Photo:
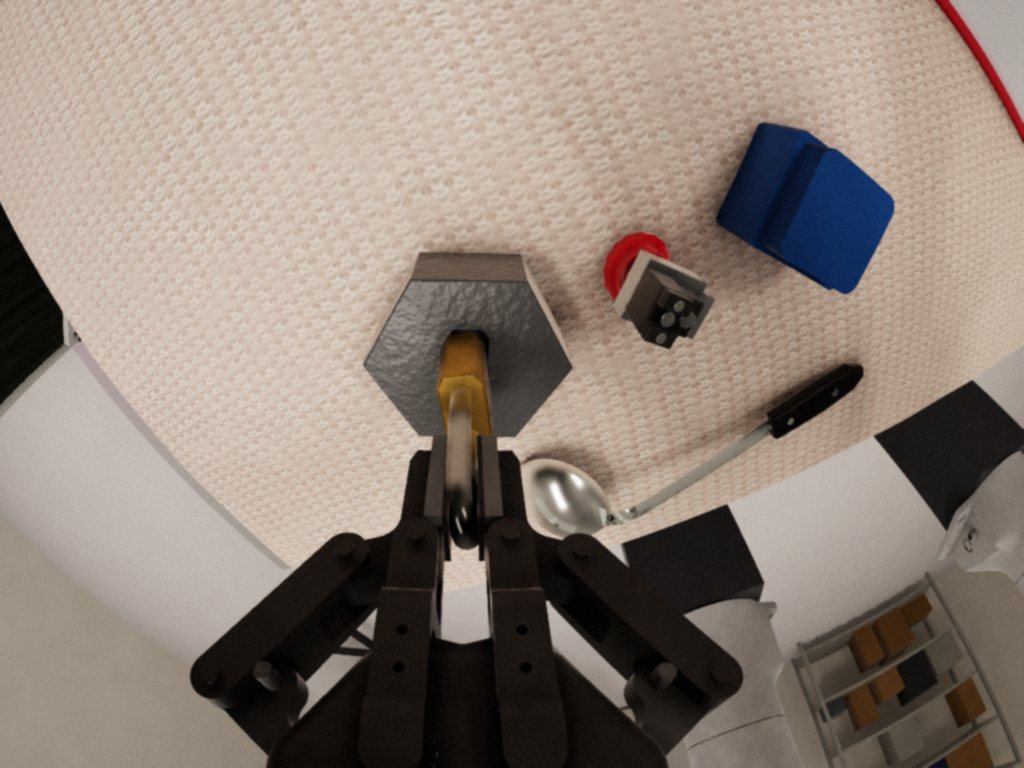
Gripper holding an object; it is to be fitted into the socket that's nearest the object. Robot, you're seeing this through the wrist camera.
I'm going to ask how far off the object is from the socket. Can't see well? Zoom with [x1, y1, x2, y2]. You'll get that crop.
[210, 240, 590, 620]
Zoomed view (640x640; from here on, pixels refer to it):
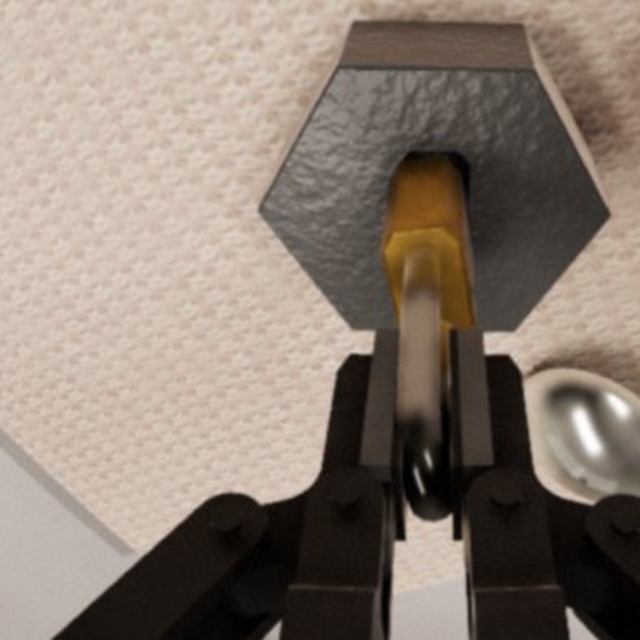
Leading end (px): (432, 216)
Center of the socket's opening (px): (433, 214)
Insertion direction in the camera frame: [-0.06, -0.56, 0.83]
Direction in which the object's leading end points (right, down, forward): [-0.07, -0.57, 0.82]
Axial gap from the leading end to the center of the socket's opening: 4 mm
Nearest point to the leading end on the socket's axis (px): (433, 221)
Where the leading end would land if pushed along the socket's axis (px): (432, 209)
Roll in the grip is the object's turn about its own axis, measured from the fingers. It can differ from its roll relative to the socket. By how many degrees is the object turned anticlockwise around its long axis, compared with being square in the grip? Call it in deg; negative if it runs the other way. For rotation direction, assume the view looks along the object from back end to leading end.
+8
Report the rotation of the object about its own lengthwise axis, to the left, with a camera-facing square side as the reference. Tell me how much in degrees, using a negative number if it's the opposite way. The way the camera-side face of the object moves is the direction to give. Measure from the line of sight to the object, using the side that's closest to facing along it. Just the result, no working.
+10
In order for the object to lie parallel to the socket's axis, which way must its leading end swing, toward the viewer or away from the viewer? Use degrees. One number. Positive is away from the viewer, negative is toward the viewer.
+1
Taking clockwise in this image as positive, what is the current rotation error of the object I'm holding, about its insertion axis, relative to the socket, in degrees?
-9°
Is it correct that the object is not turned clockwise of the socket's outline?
Yes
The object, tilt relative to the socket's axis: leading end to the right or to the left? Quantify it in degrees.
0 deg
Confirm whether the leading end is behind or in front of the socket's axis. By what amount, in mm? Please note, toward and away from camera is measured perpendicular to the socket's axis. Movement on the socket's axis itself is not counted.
2 mm in front
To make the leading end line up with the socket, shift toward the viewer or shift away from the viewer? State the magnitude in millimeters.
2 mm away
